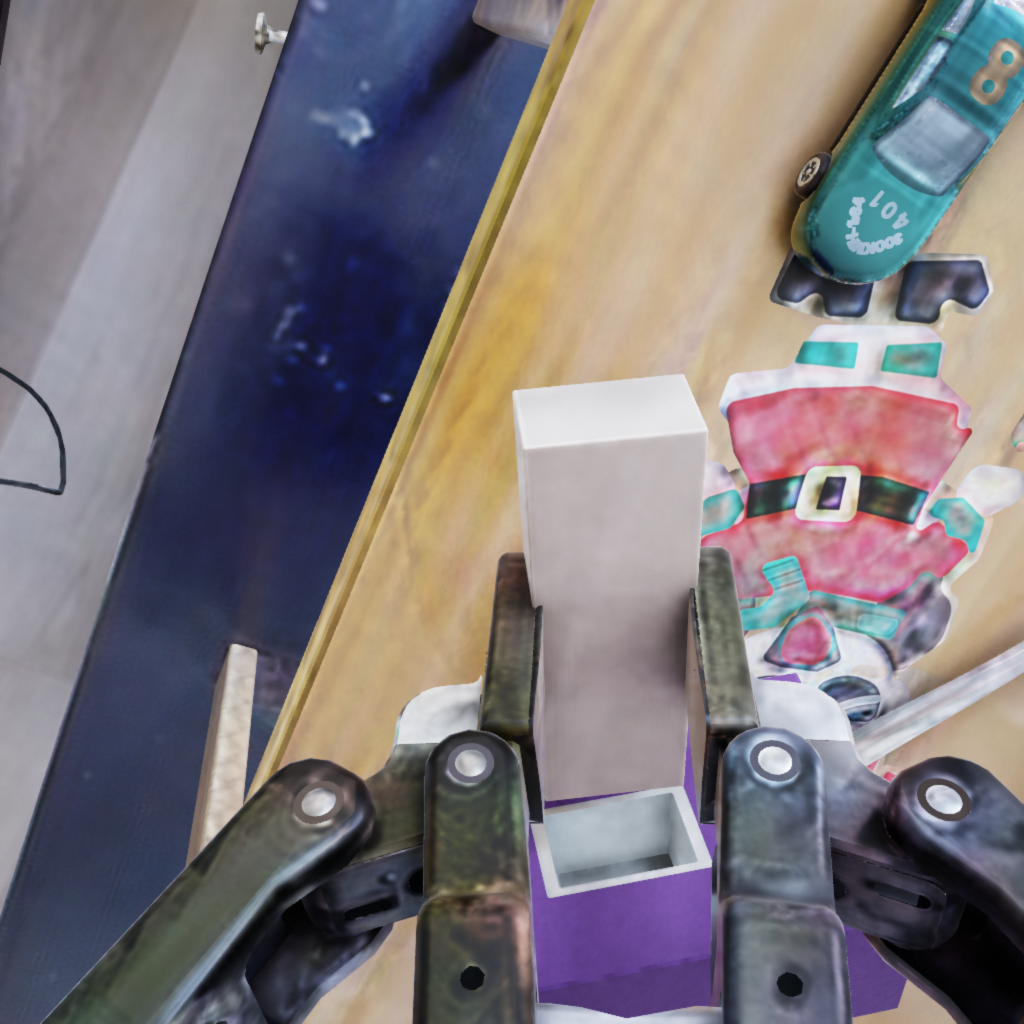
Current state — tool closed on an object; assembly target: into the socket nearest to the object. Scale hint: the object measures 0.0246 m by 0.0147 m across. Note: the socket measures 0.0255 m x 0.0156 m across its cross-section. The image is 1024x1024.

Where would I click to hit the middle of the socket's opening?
(618, 838)

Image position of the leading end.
(607, 760)

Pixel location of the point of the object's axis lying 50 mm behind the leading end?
(607, 549)

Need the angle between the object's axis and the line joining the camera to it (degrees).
38°

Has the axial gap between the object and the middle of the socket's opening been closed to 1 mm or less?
no

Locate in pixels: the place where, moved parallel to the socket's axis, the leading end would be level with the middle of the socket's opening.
(607, 811)

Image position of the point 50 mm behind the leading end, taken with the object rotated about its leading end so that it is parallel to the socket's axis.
(607, 545)

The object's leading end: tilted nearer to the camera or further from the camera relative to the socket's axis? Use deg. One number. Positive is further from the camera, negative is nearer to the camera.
1

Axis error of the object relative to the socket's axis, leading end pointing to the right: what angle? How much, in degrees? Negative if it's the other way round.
0

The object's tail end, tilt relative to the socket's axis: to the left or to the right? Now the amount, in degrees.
0°

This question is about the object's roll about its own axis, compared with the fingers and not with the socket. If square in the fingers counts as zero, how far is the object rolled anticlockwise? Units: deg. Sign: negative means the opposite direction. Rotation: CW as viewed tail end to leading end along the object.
8

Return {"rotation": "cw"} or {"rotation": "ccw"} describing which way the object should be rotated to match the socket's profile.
{"rotation": "ccw"}

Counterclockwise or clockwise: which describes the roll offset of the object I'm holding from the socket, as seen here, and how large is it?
Clockwise, 5°.

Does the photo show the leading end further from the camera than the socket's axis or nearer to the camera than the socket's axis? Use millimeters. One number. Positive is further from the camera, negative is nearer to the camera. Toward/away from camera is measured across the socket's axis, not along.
5.9

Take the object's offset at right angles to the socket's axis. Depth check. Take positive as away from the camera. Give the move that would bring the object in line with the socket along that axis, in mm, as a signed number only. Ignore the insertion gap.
-5.9
